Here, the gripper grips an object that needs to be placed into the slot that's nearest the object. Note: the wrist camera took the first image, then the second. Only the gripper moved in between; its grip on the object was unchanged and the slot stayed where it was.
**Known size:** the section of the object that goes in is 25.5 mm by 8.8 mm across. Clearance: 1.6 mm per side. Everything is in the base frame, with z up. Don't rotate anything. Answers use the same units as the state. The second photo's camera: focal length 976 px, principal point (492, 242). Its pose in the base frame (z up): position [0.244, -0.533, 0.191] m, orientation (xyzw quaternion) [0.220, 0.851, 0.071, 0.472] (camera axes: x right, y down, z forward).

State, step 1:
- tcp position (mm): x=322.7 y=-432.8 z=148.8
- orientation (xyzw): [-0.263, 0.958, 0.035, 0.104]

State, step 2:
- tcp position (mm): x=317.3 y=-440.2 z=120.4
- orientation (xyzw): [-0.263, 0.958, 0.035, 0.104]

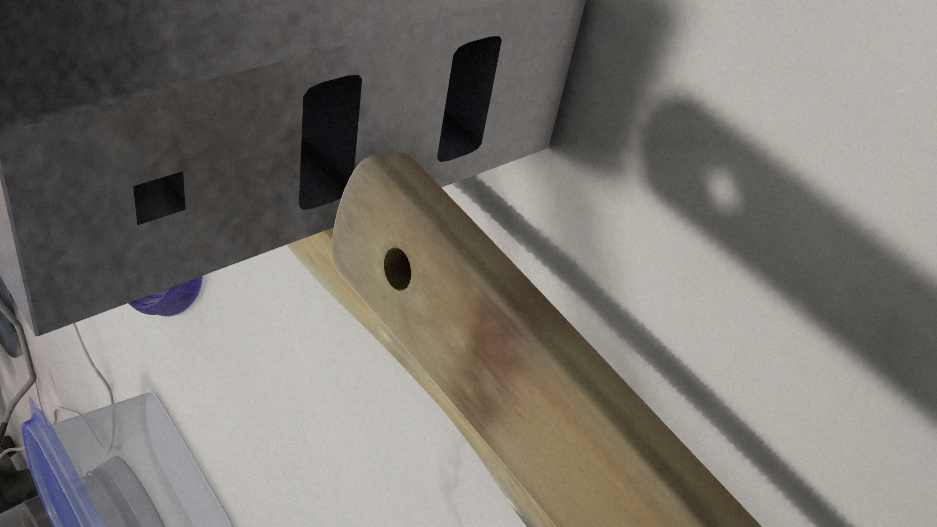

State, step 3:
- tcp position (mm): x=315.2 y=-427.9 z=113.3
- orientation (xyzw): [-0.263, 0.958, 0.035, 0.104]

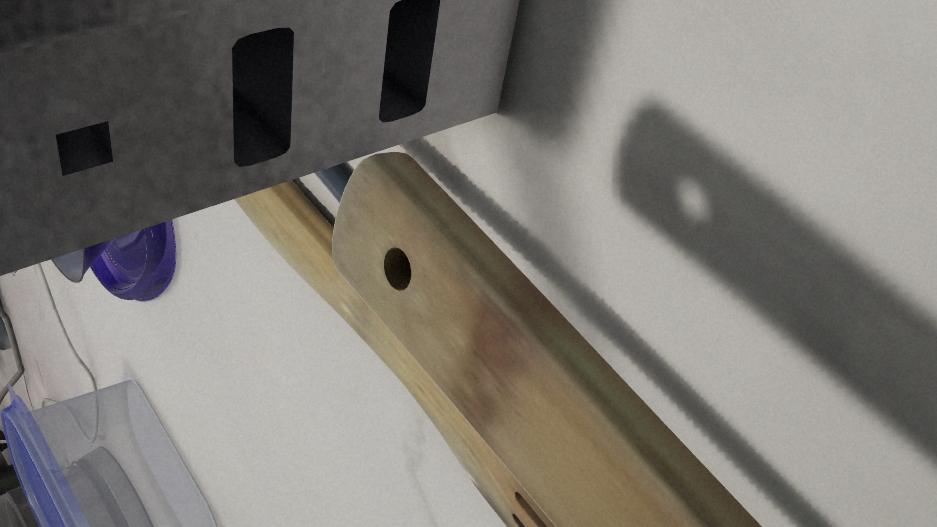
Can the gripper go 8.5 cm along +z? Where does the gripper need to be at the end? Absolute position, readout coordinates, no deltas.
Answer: x=315.2 y=-427.9 z=198.3
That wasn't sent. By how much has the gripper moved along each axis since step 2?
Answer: x=-2.1 y=12.3 z=-7.1
